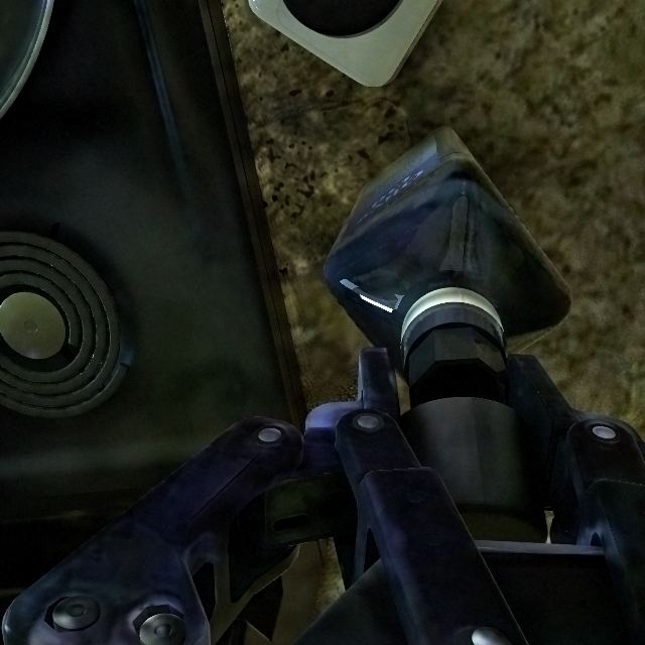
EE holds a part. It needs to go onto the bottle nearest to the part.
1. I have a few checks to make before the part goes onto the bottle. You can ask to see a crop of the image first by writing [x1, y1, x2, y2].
[360, 280, 600, 520]
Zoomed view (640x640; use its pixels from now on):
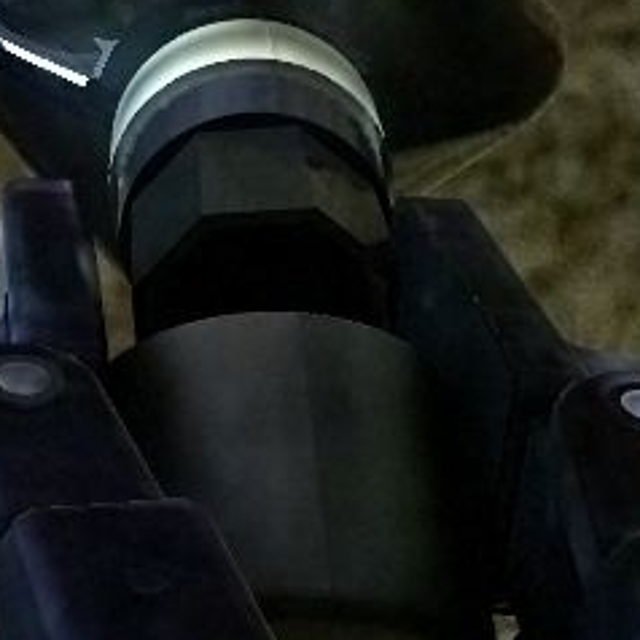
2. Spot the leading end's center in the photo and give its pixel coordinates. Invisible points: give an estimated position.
(259, 421)
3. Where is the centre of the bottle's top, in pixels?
(267, 332)
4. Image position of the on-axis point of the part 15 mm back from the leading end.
(276, 579)
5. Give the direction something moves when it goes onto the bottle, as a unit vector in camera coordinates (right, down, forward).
[0.13, -0.35, 0.93]
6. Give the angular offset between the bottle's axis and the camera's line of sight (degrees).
27 degrees
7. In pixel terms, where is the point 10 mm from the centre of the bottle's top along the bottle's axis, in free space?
(274, 383)
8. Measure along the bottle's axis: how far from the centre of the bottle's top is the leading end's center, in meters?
0.0156 m
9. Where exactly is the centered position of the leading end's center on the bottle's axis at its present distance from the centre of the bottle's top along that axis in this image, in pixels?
(279, 415)
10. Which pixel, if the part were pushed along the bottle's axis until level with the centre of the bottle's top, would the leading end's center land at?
(249, 337)
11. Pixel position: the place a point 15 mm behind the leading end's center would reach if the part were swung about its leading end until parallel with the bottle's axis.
(271, 518)
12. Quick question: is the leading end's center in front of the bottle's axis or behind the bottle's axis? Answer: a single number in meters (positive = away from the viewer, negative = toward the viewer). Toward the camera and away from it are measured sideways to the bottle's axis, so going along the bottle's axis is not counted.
0.0004
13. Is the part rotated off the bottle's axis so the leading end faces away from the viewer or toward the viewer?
Toward
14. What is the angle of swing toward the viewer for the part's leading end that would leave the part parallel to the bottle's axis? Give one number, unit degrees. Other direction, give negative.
-27
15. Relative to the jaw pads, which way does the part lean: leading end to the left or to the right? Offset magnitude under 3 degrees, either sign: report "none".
none
